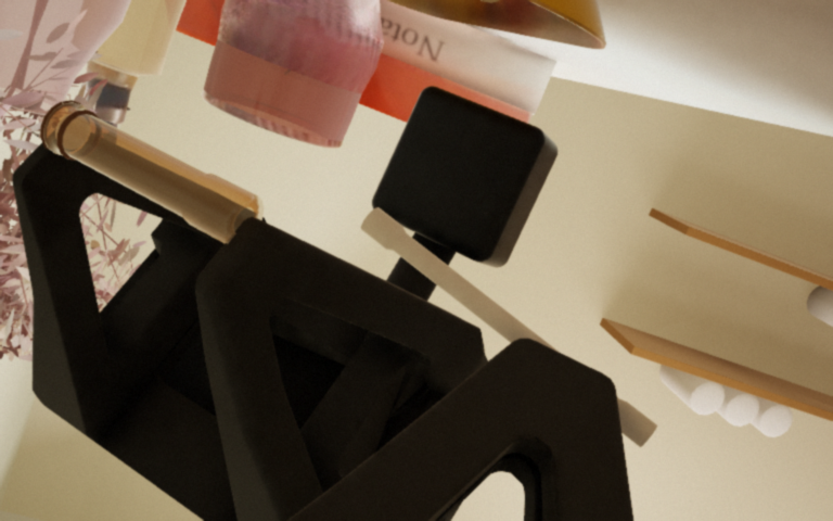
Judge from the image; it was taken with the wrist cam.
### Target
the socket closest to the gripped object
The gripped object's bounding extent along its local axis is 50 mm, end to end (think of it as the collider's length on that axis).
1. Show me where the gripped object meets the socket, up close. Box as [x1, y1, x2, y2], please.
[170, 0, 590, 420]
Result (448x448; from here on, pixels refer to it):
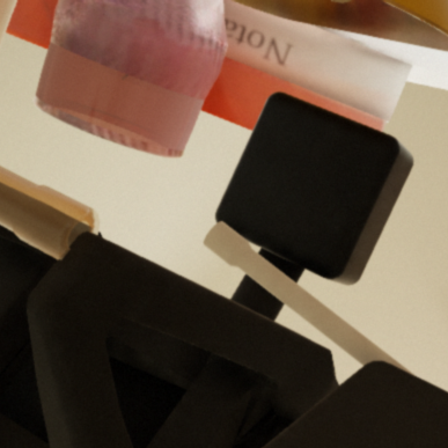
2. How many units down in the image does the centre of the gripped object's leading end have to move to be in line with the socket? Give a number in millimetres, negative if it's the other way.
8
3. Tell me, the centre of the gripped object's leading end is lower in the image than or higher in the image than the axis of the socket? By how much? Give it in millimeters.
Higher, 8 mm
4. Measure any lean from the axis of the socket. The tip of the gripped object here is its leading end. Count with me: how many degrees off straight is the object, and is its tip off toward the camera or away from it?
11 degrees, toward the camera.
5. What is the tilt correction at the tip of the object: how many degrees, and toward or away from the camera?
11° away from the camera
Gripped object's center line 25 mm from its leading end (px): (354, 343)
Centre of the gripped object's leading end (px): (212, 232)
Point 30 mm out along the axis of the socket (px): (245, 310)
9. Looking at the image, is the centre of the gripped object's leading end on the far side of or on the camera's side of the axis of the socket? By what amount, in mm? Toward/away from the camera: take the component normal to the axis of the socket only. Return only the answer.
Camera's side, 2 mm
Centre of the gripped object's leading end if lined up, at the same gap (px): (194, 287)
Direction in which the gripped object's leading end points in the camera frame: [-0.77, -0.60, 0.22]
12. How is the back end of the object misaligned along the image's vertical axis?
Tilted down
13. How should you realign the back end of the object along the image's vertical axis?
Tilt it up
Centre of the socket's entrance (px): (78, 235)
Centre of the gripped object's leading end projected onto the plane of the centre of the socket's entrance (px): (93, 183)
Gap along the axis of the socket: 21 mm
